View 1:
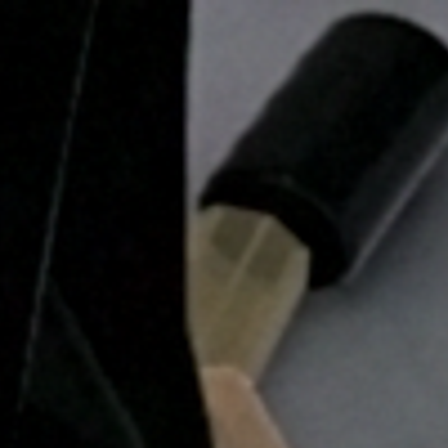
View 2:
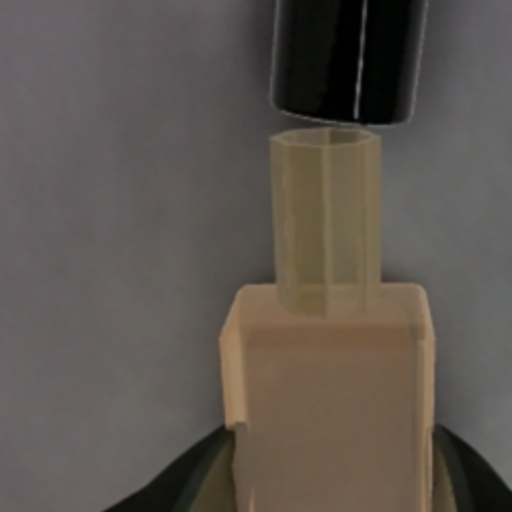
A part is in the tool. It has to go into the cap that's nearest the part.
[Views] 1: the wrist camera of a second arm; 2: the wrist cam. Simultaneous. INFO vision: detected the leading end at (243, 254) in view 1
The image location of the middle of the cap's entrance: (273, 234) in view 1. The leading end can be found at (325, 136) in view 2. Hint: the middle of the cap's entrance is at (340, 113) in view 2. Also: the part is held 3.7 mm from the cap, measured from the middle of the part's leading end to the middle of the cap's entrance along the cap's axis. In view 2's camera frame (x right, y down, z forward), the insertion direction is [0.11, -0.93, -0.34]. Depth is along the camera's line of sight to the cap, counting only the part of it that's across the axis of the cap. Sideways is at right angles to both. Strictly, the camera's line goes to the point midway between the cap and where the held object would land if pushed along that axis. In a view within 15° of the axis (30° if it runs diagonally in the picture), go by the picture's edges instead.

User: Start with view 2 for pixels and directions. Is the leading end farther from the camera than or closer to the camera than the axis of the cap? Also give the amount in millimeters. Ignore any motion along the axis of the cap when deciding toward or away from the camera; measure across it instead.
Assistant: Closer, 0.3 mm
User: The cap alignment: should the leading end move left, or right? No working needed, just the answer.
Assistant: Right
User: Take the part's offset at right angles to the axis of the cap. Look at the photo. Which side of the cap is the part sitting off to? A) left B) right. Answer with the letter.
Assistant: A
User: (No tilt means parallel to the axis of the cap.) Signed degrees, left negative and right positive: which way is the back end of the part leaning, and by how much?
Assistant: +7°
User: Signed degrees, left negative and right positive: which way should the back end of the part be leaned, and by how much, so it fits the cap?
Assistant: -7°
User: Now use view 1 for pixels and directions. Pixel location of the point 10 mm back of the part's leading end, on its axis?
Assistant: (210, 315)
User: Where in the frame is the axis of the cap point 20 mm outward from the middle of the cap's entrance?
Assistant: (189, 358)
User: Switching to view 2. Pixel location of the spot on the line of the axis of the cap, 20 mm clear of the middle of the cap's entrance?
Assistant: (327, 240)
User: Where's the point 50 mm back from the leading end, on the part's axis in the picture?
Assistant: (332, 428)
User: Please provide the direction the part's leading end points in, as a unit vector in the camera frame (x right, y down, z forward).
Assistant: [-0.01, -0.94, -0.35]
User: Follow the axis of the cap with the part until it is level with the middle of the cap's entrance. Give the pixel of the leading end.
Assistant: (327, 112)
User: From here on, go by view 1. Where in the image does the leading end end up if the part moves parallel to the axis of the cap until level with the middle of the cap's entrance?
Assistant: (258, 232)
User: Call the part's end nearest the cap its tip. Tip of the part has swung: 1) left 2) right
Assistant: 1
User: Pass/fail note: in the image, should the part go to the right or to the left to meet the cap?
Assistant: To the right
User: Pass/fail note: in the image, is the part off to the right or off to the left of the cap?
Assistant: Off to the left
